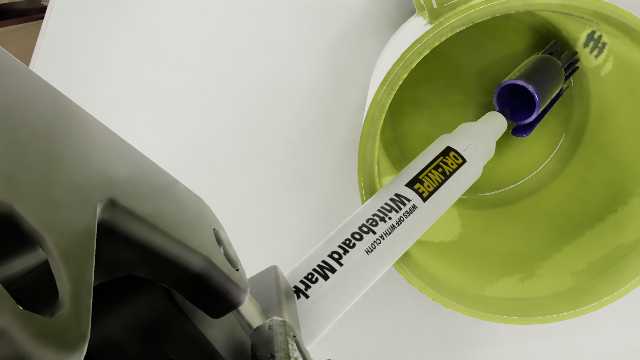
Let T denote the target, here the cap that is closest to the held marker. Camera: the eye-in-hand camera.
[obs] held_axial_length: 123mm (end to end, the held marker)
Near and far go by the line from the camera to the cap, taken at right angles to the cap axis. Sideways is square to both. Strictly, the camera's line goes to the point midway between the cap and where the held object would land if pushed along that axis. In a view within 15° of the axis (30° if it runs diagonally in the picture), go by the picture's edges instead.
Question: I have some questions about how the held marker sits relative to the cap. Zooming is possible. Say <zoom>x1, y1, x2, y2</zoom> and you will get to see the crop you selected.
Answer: <zoom>430, 0, 590, 160</zoom>
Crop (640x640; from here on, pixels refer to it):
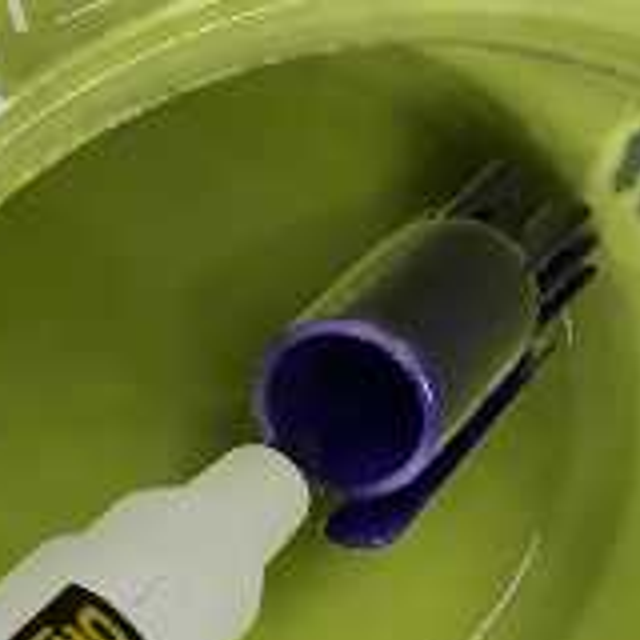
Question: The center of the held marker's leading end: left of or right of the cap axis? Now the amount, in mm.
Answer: Right, 0.1 mm
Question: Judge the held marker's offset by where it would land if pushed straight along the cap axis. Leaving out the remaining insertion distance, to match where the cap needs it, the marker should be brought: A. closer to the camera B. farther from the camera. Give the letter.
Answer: B
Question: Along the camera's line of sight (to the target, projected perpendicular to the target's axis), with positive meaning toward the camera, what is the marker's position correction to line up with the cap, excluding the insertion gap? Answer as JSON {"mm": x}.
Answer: {"mm": -8.0}
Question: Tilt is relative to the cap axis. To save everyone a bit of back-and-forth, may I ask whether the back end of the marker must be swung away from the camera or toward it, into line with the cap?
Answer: Toward
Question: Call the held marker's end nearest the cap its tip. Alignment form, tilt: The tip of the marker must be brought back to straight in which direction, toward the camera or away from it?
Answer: The tip must be brought back 5° away from the camera.
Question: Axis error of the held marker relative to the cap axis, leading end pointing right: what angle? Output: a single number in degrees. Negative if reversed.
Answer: 1
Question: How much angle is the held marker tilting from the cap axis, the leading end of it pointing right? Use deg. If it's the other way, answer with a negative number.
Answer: 1
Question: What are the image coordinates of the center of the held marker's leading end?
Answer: (312, 443)
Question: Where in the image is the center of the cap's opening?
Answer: (342, 410)
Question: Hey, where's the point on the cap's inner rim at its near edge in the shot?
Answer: (394, 357)
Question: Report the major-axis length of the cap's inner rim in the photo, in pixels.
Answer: 166 px
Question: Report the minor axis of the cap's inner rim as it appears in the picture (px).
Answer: 142 px
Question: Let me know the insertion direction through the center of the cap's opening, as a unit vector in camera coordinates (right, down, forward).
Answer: [0.59, -0.48, 0.65]
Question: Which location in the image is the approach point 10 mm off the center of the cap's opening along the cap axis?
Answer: (291, 462)
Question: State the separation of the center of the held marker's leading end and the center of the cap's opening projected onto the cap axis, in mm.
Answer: 18.0 mm
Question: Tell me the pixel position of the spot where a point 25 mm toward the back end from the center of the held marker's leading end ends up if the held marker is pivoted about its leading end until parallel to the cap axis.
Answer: (161, 596)
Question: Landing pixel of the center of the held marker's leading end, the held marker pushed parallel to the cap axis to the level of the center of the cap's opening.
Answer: (407, 347)
